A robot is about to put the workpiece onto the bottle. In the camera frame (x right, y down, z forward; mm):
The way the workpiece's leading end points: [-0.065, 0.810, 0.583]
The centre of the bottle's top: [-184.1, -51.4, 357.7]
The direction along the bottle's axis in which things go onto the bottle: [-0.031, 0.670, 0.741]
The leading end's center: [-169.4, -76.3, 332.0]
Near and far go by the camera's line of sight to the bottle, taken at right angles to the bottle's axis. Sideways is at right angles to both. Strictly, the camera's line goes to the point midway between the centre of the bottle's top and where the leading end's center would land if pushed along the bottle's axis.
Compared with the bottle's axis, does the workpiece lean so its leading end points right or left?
left
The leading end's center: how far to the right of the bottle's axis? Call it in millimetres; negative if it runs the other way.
+12
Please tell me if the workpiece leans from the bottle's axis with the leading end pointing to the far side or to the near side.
near side
